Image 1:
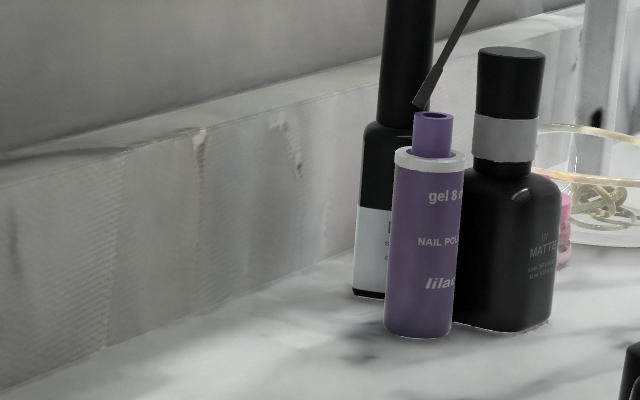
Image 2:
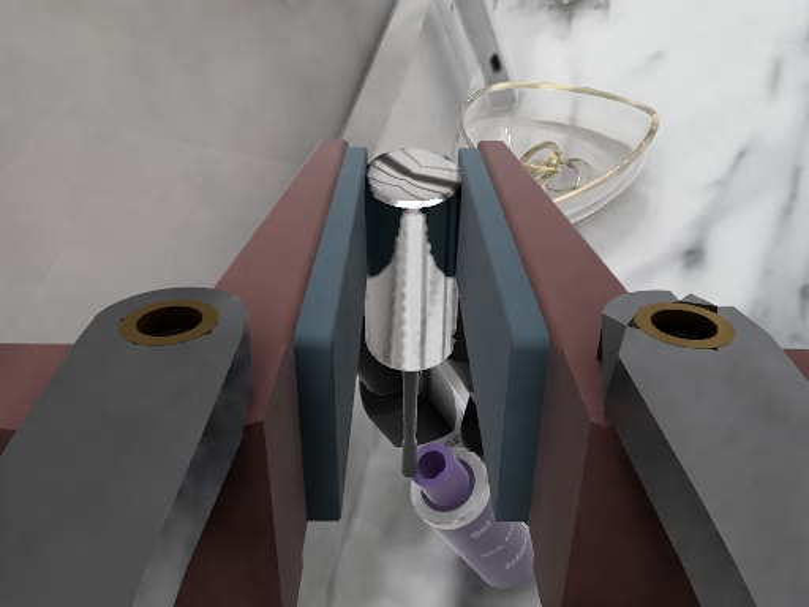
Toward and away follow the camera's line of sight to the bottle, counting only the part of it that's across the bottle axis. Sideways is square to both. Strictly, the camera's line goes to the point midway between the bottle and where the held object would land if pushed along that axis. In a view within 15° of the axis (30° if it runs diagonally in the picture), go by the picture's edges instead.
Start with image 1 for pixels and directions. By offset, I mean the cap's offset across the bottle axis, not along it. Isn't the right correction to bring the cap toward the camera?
No

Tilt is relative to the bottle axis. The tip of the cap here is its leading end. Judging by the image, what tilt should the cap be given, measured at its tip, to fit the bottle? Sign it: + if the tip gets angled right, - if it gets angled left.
23°

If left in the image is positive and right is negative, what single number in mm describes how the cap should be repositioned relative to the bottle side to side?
-4.7 mm
